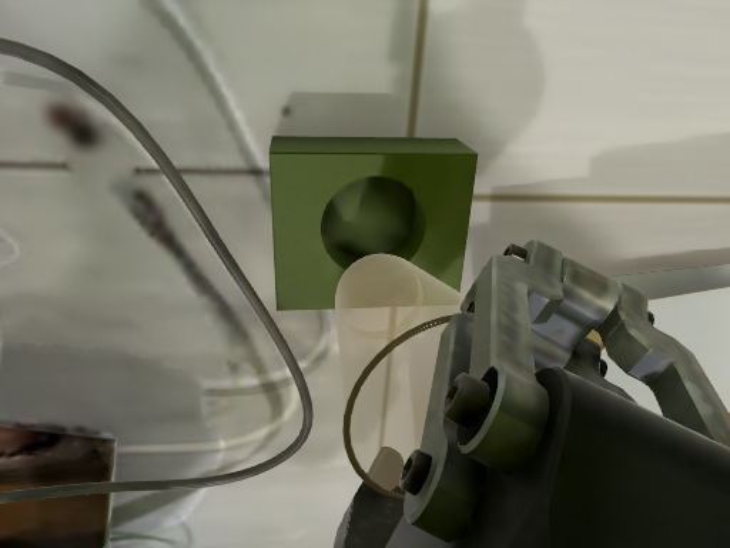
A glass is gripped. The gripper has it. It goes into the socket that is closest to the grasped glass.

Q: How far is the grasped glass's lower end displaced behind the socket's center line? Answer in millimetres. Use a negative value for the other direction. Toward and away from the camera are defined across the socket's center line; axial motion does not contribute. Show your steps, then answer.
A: Leading end at (377, 293), socket at (373, 228)
Gap along the axis ≈ 5.3 mm
Pushed straight in, it lands at (376, 288)
Its miss has a component of 57.5 px away from the viewer
Scale that way ≈ 1.97 px/mm
Offset = 57.5 / 1.97 = 29.2 mm
Answer: 29.2

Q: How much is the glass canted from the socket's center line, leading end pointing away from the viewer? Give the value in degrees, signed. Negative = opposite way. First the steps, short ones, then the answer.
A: Leading end at (377, 293)
50 mm back along its center line: (410, 345)
If it were straight, that would be at (397, 357)
The difference has a component of 6.1 px toward the viewer
At about 2.19 px/mm, that's 6.1 / 2.19 = 2.8 mm
Its back end leans asin(2.8 / 50) = 3° that way, so its leading end points away from the viewer
Answer: 3

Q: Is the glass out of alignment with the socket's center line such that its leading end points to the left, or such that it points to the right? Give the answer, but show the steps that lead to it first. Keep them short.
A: Leading end at (377, 293)
50 mm back along its center line: (410, 345)
If it were straight, that would be at (397, 357)
The difference has a component of 15.7 px to the right
At about 2.69 px/mm, that's 15.7 / 2.69 = 5.8 mm
Its back end leans asin(5.8 / 50) = 7° that way, so its leading end points to the left
Answer: left

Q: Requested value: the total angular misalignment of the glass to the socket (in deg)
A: 7°

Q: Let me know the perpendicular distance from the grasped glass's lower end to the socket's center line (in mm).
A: 30.2 mm
